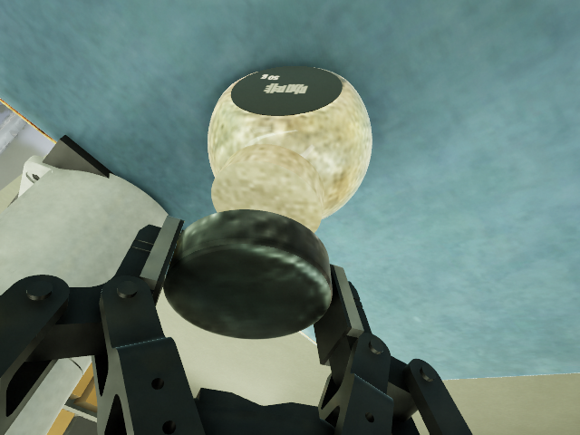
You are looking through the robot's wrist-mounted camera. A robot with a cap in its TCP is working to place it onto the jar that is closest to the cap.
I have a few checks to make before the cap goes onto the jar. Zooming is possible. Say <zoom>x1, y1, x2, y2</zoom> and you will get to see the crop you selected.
<zoom>100, 80, 400, 380</zoom>
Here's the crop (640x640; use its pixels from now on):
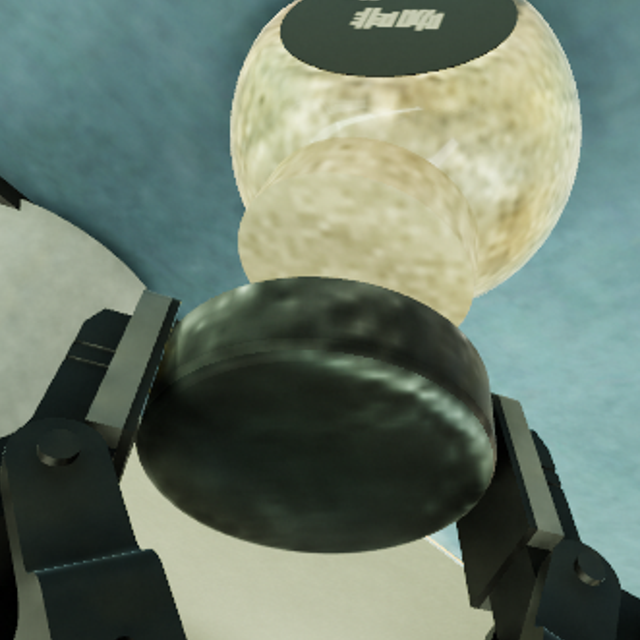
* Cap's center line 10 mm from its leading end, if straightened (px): [309, 440]
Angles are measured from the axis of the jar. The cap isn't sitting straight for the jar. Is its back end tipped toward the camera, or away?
Toward
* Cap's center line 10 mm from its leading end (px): [320, 440]
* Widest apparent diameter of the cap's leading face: 333 px
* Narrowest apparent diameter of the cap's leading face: 212 px
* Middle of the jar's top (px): [353, 273]
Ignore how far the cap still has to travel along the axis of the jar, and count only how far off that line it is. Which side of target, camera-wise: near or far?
Far.
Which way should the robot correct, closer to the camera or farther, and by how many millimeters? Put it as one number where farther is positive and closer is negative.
-3 mm
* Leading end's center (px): [325, 398]
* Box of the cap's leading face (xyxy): [157, 276, 489, 487]
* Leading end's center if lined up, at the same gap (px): [310, 382]
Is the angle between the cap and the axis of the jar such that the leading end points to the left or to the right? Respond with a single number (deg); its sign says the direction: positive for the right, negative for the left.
-11
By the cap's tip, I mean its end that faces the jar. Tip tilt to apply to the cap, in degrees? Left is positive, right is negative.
-11°
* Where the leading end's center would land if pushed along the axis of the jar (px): [365, 289]
